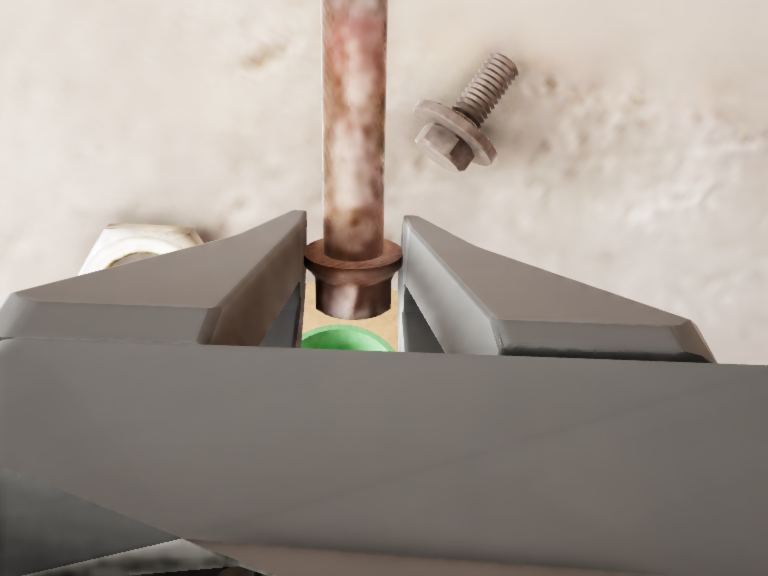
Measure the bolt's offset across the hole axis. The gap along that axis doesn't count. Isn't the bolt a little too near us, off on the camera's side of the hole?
No
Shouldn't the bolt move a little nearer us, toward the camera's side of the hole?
Yes
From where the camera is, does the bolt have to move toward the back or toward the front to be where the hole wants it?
front
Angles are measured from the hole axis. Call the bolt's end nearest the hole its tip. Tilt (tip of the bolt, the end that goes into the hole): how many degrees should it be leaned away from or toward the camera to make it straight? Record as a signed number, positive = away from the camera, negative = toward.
31°
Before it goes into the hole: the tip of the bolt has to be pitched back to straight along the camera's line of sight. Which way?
Away from the lens
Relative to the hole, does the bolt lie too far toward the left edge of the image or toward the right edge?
It lies too far toward the right edge.
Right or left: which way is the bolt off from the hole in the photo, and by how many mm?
Right, 3 mm
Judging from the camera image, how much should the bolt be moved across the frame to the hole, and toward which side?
3 mm toward the left
